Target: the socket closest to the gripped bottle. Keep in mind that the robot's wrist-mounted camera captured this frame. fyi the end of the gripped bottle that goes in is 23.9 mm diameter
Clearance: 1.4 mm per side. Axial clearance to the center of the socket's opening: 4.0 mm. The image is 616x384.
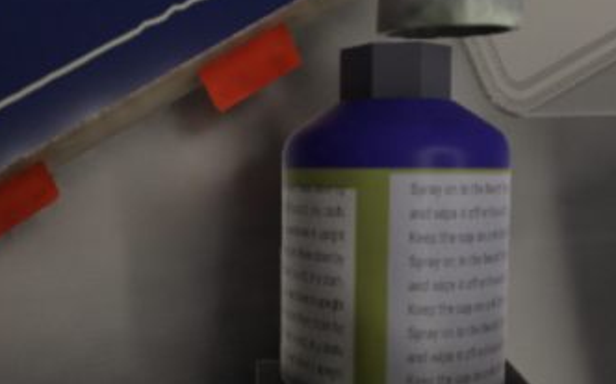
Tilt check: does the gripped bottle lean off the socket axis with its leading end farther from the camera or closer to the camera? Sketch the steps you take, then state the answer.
If it were straight, the gripped bottle would be seen about 86° from end-on
It's seen about 80° from end-on
Its tail end leans 86 - 80 = 6° closer to the camera, so its leading end points farther from the camera
Answer: Farther
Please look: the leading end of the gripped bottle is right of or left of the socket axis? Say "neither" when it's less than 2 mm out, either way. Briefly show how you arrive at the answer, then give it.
Leading end at (394, 51), socket at (447, 32)
Gap along the axis ≈ 4.0 mm
Pushed straight in, it lands at (394, 33)
Its miss has a component of 52.7 px left
Scale that way ≈ 4.6 px/mm
Offset = 52.7 / 4.6 = 11.5 mm
Answer: Left
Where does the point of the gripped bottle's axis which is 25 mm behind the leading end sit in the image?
(392, 162)
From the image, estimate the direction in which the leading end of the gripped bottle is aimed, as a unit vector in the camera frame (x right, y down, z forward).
[0.00, -1.00, -0.06]
